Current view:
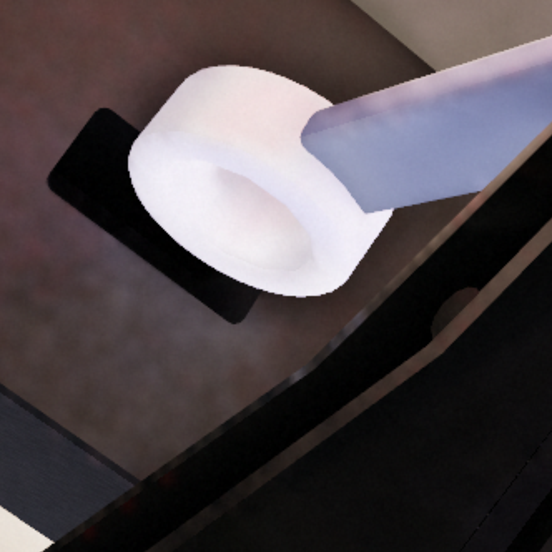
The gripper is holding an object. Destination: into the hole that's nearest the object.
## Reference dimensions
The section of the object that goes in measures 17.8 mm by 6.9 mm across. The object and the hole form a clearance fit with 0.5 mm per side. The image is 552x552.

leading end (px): (193, 203)
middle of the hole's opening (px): (170, 216)
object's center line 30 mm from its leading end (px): (460, 132)
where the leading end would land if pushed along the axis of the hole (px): (170, 212)
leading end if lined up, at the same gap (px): (193, 207)

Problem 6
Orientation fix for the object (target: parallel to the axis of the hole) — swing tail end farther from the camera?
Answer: no

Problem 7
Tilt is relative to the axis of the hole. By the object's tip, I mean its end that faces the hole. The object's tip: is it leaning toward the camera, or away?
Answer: toward

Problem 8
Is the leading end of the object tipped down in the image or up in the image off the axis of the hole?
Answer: up

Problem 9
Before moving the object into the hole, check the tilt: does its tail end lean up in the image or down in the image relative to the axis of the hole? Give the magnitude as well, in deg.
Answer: down, 4°

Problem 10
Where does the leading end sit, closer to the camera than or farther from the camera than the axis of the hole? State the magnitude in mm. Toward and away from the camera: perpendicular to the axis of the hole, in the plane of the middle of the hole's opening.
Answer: farther, 0.1 mm

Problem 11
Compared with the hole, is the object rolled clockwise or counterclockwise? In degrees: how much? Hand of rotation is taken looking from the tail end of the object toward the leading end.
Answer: clockwise, 2°

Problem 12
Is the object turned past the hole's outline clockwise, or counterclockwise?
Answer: clockwise
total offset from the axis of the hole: 0.3 mm
